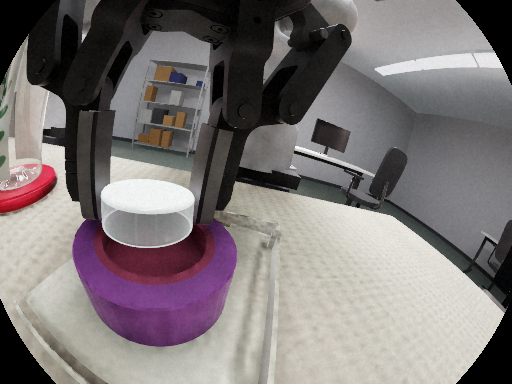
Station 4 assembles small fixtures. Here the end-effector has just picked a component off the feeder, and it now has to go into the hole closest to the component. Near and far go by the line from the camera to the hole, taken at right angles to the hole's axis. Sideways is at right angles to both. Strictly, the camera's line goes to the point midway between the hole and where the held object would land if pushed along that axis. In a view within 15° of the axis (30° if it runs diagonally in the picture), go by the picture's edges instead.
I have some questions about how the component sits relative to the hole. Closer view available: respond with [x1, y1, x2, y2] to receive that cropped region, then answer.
[60, 150, 270, 360]
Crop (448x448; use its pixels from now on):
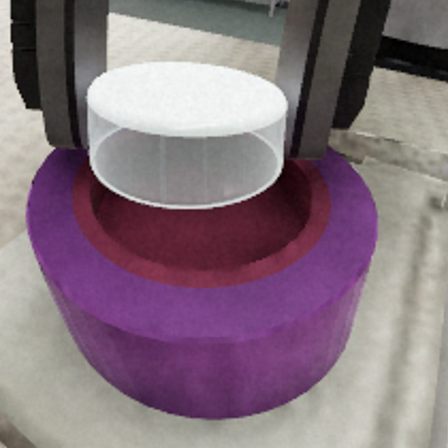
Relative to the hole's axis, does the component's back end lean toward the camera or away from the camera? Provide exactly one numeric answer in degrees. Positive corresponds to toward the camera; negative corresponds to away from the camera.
-6
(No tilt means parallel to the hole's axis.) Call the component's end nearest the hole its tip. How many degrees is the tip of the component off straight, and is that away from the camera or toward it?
6°, toward the camera
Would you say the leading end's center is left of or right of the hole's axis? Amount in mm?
left, 2.8 mm
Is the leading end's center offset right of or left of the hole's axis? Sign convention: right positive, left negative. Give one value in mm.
-2.8
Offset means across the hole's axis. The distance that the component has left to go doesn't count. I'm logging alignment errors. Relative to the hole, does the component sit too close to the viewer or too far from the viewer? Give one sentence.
It sits too far from the viewer.
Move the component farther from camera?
No
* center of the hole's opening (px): [200, 183]
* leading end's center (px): [186, 153]
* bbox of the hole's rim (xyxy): [90, 127, 312, 269]
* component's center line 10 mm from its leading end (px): [187, 102]
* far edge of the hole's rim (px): [199, 127]
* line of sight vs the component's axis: 64°
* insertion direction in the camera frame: [-0.26, 0.91, 0.32]
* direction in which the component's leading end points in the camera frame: [-0.20, 0.95, 0.23]
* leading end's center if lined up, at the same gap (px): [200, 164]
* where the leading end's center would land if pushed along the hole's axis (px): [186, 172]
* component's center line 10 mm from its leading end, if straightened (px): [186, 105]
